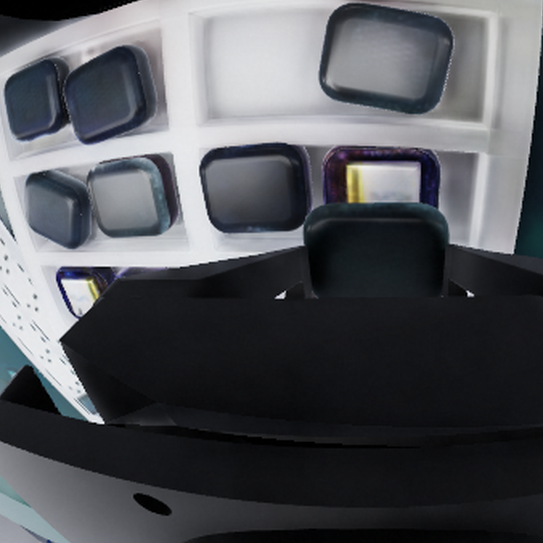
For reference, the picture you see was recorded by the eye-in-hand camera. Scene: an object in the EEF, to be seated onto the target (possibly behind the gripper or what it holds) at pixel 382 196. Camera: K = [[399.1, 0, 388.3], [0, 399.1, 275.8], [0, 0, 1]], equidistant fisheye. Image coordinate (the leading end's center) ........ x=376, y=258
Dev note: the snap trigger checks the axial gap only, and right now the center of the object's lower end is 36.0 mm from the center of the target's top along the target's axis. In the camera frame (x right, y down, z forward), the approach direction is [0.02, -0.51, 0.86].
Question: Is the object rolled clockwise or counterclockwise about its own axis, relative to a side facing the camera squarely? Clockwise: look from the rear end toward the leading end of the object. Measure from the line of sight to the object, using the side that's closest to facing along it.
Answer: Counterclockwise

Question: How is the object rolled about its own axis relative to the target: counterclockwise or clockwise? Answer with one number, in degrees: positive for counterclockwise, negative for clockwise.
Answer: 2

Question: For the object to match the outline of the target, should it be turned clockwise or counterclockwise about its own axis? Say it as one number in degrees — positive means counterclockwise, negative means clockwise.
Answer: -2

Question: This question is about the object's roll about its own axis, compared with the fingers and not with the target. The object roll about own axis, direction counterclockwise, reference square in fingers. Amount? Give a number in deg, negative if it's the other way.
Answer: 1

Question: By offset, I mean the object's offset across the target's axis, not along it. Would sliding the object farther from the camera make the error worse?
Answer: Yes

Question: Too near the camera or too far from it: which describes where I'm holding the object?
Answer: Too far from it.

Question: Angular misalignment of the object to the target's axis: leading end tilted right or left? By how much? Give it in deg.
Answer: Right, 1 deg

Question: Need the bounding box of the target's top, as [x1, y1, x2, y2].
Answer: [345, 163, 421, 227]

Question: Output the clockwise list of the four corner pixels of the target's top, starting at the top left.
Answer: x=345, y=163, x=421, y=164, x=418, y=227, x=346, y=226

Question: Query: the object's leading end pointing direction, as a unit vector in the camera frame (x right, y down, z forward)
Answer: [0.04, -0.52, 0.85]

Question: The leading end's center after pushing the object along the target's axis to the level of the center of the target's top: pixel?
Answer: x=380, y=215
